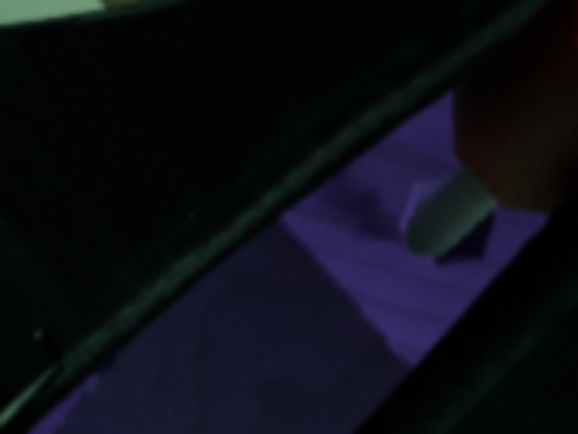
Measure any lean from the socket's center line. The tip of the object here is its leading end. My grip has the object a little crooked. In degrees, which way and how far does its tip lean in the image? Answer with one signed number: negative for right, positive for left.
4°
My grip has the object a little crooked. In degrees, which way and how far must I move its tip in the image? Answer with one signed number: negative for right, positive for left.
-4°
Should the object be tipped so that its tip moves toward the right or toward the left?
Its tip should move toward the right.
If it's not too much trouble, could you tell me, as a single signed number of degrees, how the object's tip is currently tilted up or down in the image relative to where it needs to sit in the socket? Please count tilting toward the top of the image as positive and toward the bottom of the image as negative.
-4°
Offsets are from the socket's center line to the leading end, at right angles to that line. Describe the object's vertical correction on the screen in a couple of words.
Move it up
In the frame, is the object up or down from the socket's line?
It's down from the line in the frame.
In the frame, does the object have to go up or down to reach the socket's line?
It has to go up in the frame.
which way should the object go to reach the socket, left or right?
right
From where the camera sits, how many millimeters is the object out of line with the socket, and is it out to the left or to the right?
3.1 mm, to the left
